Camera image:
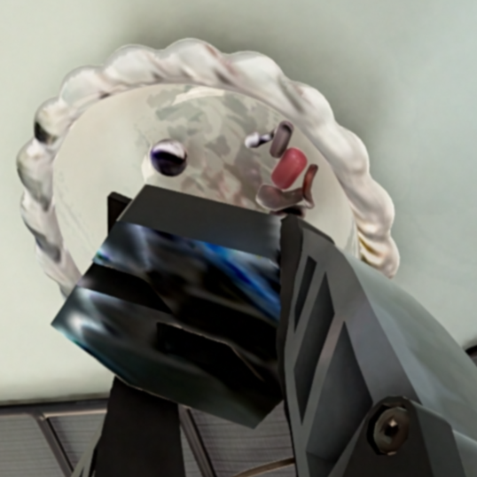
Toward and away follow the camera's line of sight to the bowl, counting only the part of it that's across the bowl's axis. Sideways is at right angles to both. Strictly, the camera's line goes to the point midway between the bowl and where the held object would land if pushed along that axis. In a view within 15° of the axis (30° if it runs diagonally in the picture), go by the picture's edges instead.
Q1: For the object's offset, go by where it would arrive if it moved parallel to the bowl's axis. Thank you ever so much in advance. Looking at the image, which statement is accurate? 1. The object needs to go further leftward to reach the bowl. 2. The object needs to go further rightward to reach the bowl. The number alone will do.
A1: 1
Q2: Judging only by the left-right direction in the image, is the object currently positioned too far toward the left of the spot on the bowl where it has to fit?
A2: No
